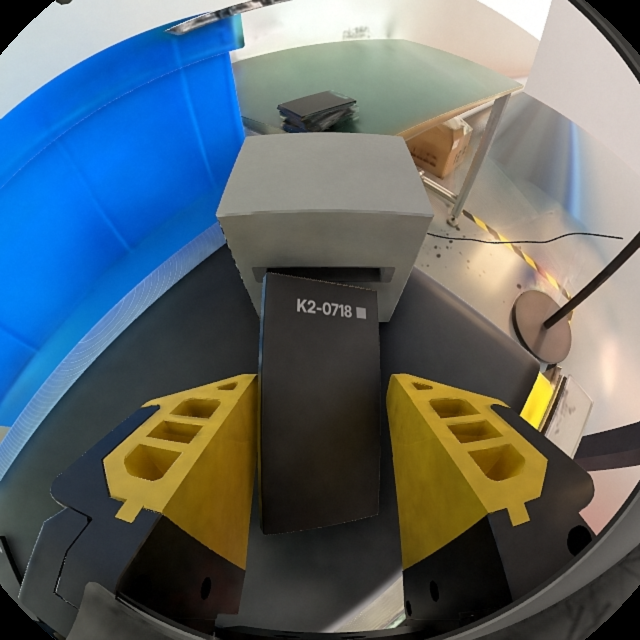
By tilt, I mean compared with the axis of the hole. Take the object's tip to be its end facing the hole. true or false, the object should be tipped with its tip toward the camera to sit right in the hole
false
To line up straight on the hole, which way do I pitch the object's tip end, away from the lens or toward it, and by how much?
Away from the lens, 13°
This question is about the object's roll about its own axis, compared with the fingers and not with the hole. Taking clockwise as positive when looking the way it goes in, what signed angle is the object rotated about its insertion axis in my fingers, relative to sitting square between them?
24°
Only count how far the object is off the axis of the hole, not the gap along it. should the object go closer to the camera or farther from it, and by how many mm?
farther from the camera, 2.6 mm
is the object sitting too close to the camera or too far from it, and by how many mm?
too close to the camera, 2.6 mm
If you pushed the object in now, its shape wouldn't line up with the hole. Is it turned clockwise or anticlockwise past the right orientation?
It's turned clockwise past it.
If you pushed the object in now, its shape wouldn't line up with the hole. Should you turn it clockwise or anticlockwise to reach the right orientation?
Turn it anticlockwise.
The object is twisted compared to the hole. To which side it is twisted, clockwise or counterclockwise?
Clockwise
